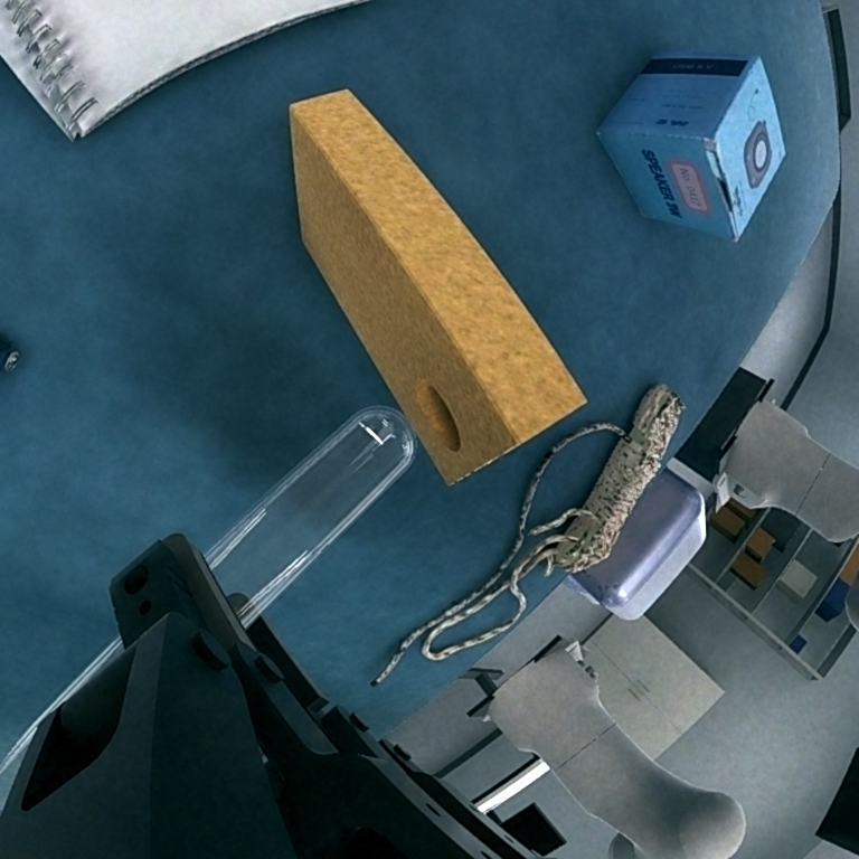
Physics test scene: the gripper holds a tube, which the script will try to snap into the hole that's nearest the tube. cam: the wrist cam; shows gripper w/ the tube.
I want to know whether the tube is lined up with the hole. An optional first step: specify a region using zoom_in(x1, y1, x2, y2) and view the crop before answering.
zoom_in(200, 320, 580, 700)
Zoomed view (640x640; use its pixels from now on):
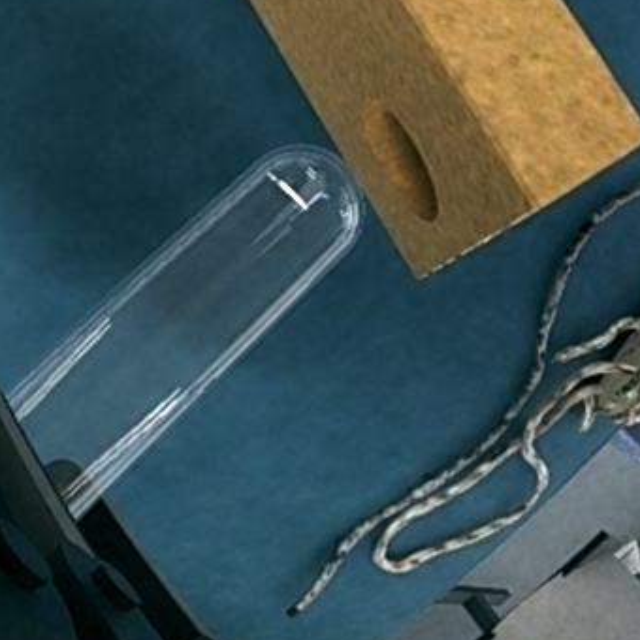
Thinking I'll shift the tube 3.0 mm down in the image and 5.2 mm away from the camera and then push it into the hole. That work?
Not yet. That move goes the wrong way. Swing the tube's rear end 13.0 deg up in the image and 13.7 deg away from the camera, pivoting on its leading end. Shift the tube 3.0 mm down in the image and 5.2 mm toward the camera. Then guide it straight in.
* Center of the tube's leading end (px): (342, 169)
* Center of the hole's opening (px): (398, 160)
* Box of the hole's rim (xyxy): [361, 98, 437, 221]
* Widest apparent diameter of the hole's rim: 139 px
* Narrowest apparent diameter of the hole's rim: 41 px
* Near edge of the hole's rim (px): (418, 151)
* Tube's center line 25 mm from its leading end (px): (229, 274)
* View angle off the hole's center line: 73.0 deg
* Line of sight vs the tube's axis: 63.9 deg
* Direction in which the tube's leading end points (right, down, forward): [0.63, -0.62, 0.47]
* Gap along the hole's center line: 7.1 mm
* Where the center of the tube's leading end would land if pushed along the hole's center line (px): (380, 148)
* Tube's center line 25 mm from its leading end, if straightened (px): (202, 246)
